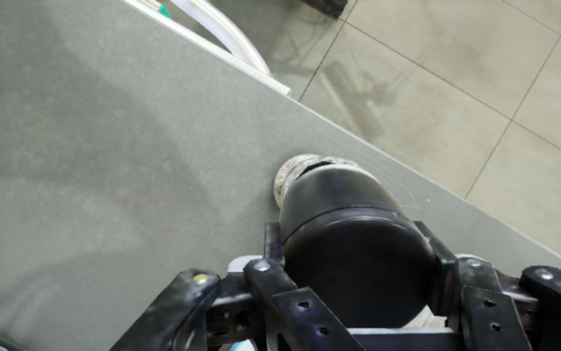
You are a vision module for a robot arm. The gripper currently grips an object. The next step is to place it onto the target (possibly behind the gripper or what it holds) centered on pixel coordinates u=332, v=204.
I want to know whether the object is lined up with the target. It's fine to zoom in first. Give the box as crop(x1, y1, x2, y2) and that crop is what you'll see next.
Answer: crop(190, 100, 440, 350)
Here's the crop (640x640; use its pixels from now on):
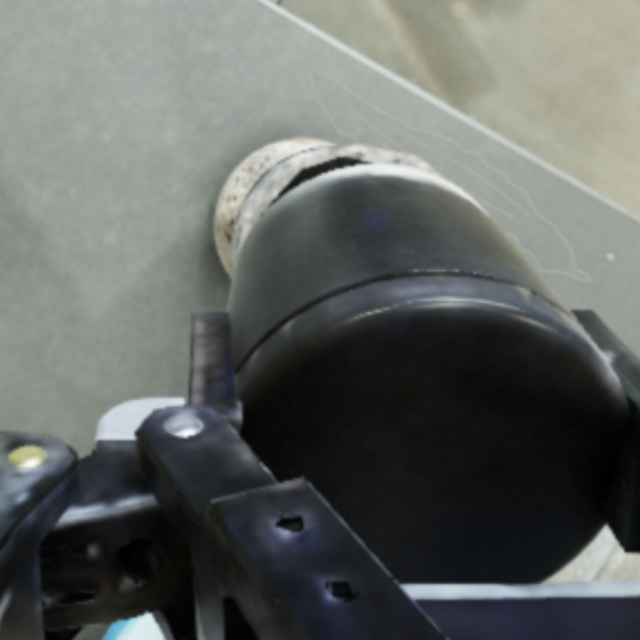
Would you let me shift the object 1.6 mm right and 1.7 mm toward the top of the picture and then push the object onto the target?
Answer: No. Swing the object's rear end 26° toward the top of the picture, pivoting on its leading end. Then make that move, and push it straight on.
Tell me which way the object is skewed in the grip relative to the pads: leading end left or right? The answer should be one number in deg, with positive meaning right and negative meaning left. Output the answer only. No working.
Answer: 0
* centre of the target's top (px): (363, 266)
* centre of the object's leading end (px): (367, 284)
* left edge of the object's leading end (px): (231, 285)
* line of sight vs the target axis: 10°
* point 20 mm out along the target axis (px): (379, 277)
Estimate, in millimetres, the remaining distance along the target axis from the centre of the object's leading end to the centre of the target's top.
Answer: Hard to tell from nearly end-on: about 0 to 21 mm. A side view would help.
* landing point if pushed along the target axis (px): (355, 274)
